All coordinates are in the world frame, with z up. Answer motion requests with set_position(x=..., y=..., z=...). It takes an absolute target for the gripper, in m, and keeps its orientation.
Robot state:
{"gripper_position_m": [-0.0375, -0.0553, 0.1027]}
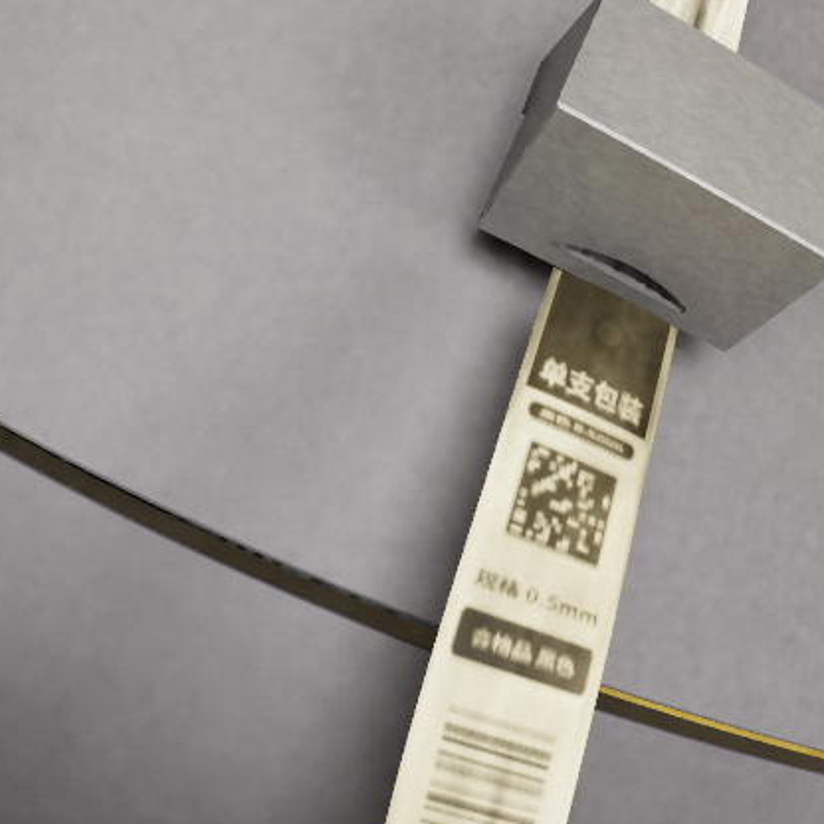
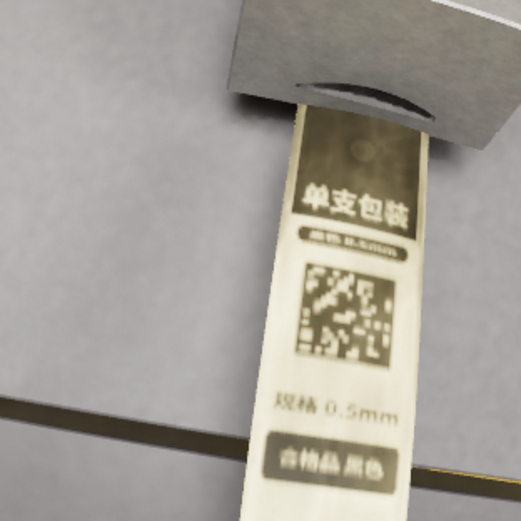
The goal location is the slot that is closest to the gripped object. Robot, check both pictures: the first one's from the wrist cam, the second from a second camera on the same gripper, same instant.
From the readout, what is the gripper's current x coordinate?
-0.0375 m
